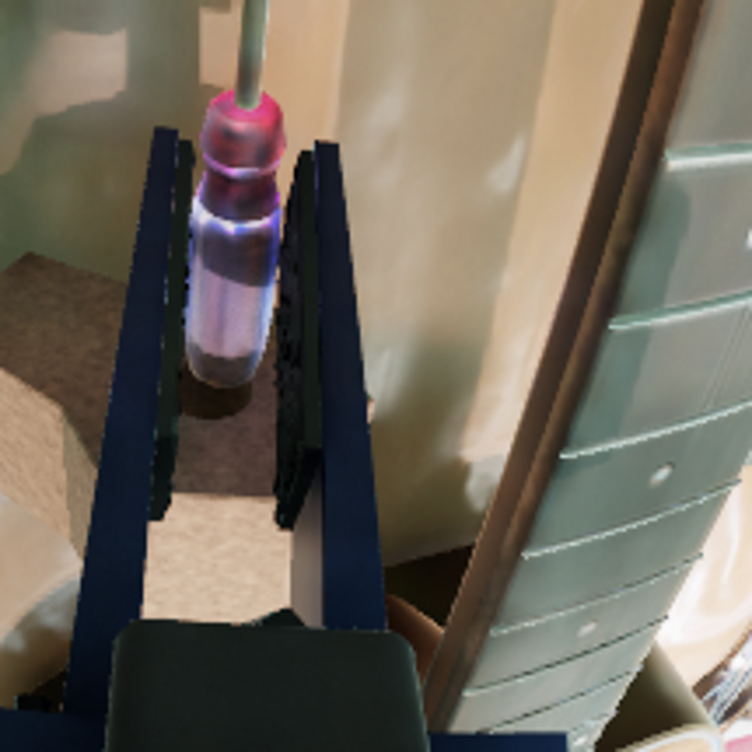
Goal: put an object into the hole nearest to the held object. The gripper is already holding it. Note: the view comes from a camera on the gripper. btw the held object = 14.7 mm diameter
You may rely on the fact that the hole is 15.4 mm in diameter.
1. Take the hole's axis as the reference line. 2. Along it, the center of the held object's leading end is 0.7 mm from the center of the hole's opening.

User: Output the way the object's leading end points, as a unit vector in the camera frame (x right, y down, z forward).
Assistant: [-0.03, 0.70, 0.71]

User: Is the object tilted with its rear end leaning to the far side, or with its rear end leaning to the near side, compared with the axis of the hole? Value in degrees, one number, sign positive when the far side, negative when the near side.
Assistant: -7

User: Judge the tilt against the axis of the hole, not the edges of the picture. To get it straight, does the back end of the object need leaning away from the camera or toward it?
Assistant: Away from the camera

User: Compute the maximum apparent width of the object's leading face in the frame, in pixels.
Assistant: 69 px

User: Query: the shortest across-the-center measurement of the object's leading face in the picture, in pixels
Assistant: 51 px

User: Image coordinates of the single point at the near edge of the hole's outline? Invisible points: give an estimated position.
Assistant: (207, 419)

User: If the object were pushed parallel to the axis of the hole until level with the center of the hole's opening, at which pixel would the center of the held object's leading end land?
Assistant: (222, 369)

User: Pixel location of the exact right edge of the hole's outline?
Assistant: (253, 391)

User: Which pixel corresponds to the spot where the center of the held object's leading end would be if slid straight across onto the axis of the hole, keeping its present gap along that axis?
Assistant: (209, 386)

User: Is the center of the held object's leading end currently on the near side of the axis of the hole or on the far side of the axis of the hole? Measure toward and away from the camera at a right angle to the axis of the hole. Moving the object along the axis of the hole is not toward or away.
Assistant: Far side

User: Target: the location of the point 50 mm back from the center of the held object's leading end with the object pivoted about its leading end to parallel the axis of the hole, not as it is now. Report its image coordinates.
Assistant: (236, 119)

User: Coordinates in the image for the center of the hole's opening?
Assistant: (209, 389)

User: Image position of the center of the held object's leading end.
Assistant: (222, 366)
